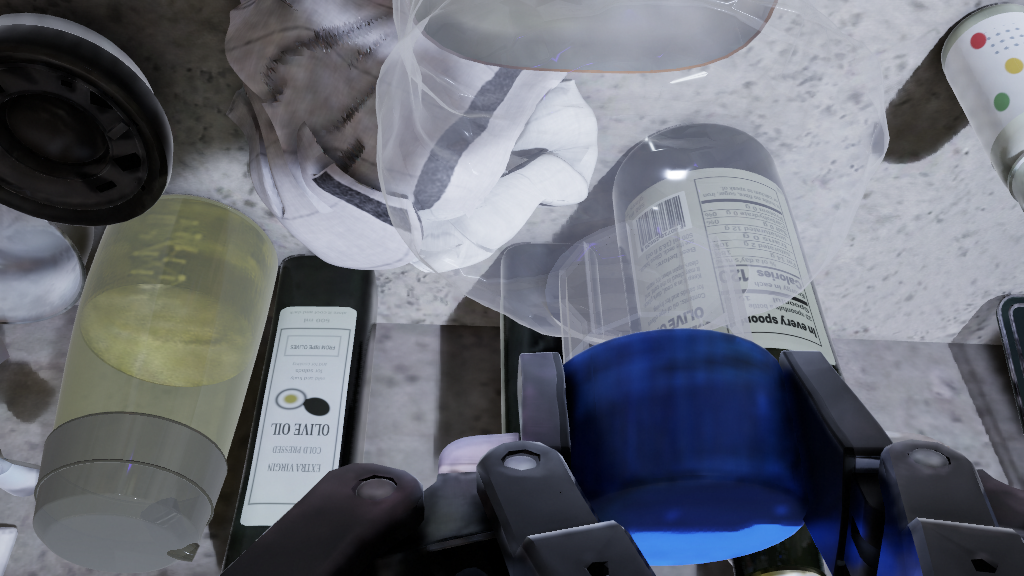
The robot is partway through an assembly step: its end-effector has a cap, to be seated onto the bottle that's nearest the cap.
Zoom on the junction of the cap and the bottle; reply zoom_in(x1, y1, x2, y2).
zoom_in(390, 70, 850, 530)
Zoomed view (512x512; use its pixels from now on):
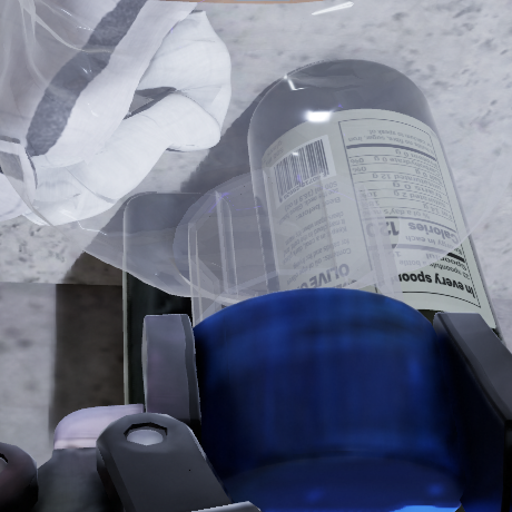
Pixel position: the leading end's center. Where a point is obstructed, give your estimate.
(304, 352)
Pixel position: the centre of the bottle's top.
(298, 334)
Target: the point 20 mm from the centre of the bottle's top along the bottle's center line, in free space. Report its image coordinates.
(313, 437)
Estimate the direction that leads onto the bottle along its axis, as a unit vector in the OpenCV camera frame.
[-0.02, -0.76, 0.65]
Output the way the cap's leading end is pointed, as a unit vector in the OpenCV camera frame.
[-0.01, -0.83, 0.56]
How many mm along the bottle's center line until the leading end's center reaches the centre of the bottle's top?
7.4 mm
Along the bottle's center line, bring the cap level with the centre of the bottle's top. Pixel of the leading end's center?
(298, 315)
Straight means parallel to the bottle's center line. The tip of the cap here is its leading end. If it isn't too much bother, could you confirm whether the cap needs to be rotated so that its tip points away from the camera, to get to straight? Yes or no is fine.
Yes
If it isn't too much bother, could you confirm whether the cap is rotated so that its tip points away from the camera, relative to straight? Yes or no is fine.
No
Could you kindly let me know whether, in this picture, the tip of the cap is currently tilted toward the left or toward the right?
The tip is tilted toward the right.
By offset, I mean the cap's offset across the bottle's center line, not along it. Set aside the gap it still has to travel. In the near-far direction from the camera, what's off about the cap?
It's too near the camera.
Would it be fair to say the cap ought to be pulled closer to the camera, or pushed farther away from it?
pushed
